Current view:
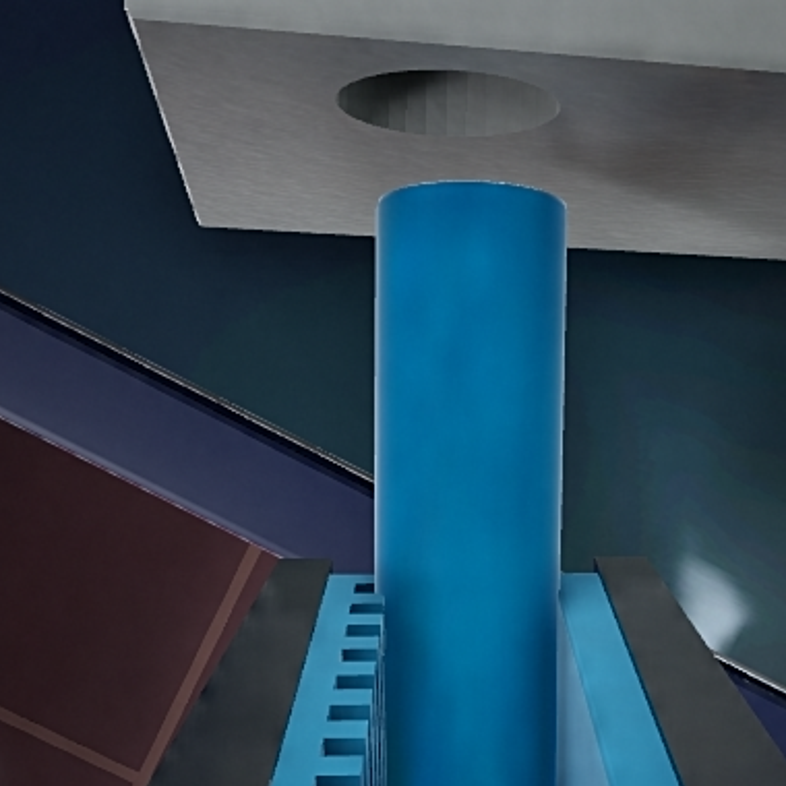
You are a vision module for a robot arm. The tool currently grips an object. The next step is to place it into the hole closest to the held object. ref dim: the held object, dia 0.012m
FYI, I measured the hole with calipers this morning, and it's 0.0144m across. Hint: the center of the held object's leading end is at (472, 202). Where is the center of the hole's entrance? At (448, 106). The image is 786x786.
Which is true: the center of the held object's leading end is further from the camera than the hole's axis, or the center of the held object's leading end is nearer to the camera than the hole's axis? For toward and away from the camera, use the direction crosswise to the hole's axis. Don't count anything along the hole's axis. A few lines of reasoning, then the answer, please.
Leading end at (472, 202), hole at (448, 106)
Gap along the axis ≈ 6.6 mm
Pushed straight in, it lands at (474, 92)
Its miss has a component of 14.5 px nearer to the camera
Scale that way ≈ 4.76 px/mm
Offset = 14.5 / 4.76 = 3.0 mm
So: Nearer

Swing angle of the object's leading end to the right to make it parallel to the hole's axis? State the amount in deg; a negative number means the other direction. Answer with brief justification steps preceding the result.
Leading end at (472, 202)
30 mm back along its center line: (466, 675)
If it were straight, that would be at (462, 674)
The difference has a component of 4.2 px to the right
At about 15.21 px/mm, that's 4.2 / 15.21 = 0.3 mm
Its tail end leans asin(0.3 / 30) = 1° that way, so its leading end points to the left
So: 1

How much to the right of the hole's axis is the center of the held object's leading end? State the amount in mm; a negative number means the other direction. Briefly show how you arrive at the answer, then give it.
Leading end at (472, 202), hole at (448, 106)
Gap along the axis ≈ 6.6 mm
Pushed straight in, it lands at (474, 92)
Its miss has a component of 25.8 px to the right
Scale that way ≈ 15.8 px/mm
Offset = 25.8 / 15.8 = 1.6 mm
So: 1.6
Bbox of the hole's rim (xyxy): [335, 70, 559, 136]
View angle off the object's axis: 77°
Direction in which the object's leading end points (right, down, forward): [0.02, -0.99, -0.12]
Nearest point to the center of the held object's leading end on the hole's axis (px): (446, 212)
